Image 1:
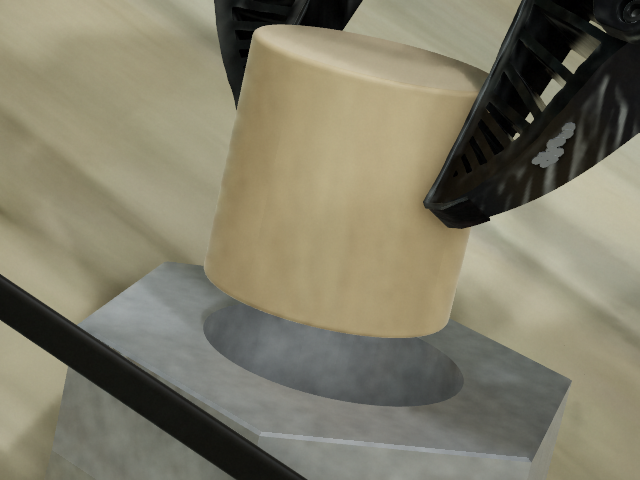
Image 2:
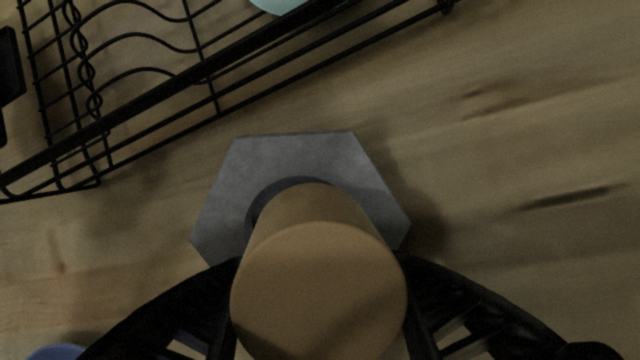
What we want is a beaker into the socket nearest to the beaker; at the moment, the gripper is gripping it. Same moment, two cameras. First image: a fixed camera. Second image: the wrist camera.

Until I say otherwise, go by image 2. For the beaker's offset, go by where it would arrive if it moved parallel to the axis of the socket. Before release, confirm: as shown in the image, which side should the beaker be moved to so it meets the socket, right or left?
Left
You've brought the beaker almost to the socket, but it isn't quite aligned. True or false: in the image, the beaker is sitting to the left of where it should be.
False
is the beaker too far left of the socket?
no
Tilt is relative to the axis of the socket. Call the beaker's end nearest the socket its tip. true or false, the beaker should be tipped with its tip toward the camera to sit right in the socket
false
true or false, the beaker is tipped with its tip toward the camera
true
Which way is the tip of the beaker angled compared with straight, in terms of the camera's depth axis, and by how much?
Toward the camera, 2°
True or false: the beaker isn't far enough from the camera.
True
